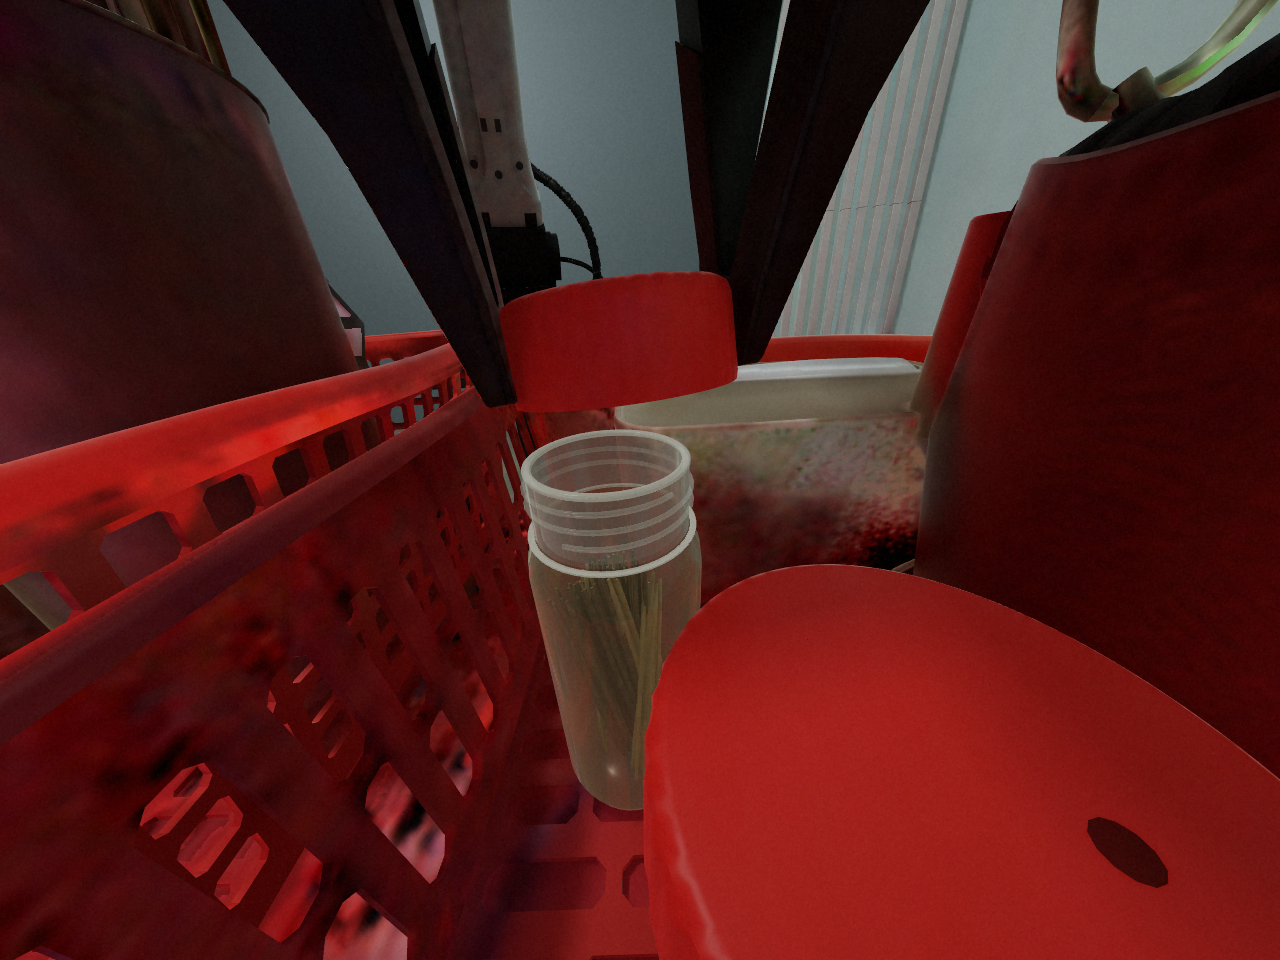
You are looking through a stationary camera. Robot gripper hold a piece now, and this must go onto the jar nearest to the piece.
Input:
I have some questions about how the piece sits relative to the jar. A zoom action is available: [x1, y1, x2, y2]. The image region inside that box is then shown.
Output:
[370, 150, 780, 560]
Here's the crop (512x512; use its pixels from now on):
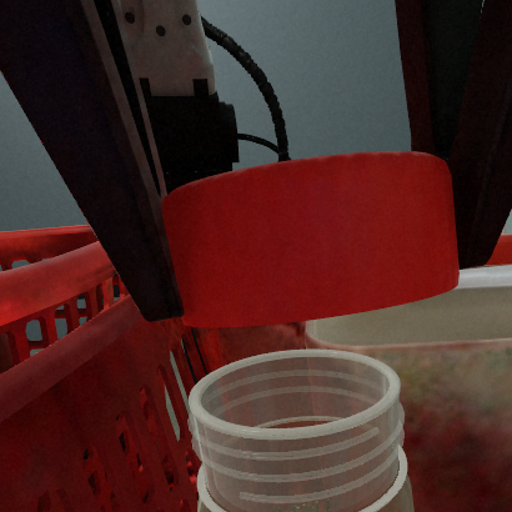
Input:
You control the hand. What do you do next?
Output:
Swing the piece's upper end 4° right and 7° towards the camera, pivoting on its bottom. Move the piece 5 mm left and 3 mm towards the camera. Then push it straight on.
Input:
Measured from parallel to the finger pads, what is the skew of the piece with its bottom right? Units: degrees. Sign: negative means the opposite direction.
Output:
0
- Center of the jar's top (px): (295, 381)
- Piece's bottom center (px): (320, 299)
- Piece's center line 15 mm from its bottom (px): (305, 196)
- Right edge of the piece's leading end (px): (453, 280)
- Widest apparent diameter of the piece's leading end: 281 px
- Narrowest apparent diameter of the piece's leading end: 31 px
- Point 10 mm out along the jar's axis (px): (289, 322)
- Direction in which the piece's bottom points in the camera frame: [0.13, 0.93, 0.34]
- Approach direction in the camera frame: [0.05, 0.89, 0.44]
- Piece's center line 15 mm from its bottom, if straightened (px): (313, 195)
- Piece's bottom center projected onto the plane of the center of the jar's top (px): (324, 373)
